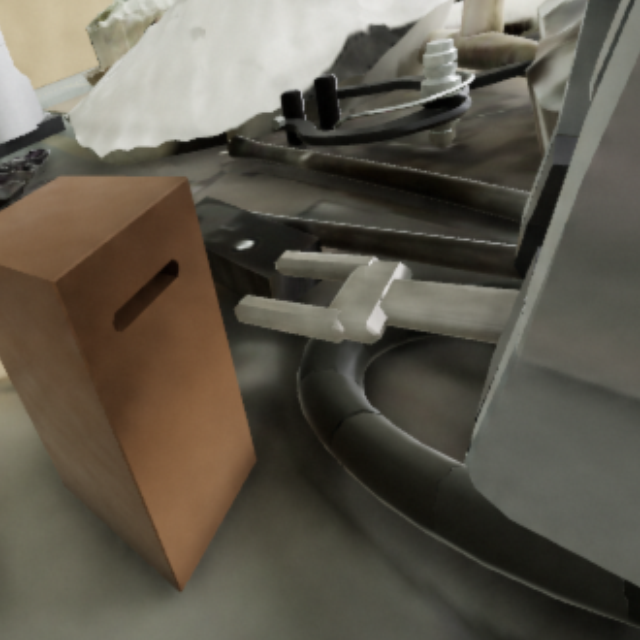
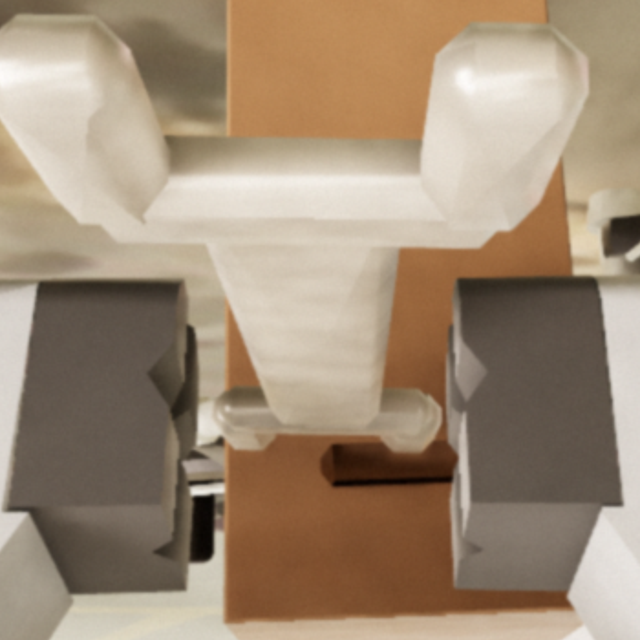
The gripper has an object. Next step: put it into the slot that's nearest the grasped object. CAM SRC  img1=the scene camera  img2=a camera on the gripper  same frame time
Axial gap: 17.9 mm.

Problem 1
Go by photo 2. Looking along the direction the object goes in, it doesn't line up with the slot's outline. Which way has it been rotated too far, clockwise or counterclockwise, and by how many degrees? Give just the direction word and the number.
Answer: clockwise 2.8

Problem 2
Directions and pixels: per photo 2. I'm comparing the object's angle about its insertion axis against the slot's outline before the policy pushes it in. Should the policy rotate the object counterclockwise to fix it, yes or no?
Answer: Yes.

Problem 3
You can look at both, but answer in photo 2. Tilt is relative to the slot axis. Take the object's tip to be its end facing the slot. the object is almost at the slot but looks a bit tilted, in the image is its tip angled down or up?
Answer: its tip is angled up.

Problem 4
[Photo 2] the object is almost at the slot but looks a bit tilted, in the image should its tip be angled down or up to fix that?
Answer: its tip should be angled down.

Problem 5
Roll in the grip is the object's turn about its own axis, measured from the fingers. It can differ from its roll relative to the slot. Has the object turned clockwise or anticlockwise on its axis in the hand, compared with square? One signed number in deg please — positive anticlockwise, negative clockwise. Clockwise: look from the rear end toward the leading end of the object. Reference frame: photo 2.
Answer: -1.1

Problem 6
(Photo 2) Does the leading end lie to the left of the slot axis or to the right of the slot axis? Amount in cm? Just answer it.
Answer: 0.9 cm left

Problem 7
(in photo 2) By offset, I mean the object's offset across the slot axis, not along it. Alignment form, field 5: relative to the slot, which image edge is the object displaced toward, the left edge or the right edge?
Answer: Left edge

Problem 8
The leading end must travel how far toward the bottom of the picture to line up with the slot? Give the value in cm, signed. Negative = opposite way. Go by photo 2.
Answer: -0.1

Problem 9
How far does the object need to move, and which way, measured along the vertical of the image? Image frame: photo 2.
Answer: 1 mm toward the top

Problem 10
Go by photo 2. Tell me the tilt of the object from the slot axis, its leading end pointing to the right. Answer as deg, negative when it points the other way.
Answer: -0.4
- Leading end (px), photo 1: (259, 283)
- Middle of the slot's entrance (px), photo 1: (148, 293)
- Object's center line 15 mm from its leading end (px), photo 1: (359, 296)
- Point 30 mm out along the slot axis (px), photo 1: (315, 340)
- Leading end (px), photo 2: (328, 433)
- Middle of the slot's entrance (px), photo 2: (418, 462)
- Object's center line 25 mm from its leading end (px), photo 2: (323, 396)
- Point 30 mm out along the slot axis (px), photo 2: (429, 396)
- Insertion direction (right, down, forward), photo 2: [0.00, 0.42, 0.91]
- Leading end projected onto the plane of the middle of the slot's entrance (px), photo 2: (332, 468)
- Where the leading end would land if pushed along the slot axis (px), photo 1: (174, 266)

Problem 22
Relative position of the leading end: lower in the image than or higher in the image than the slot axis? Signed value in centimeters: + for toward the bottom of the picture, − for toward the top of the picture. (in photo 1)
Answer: -0.7

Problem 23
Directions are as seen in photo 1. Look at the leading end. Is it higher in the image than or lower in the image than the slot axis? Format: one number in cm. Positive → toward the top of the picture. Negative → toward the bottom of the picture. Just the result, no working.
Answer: 0.7
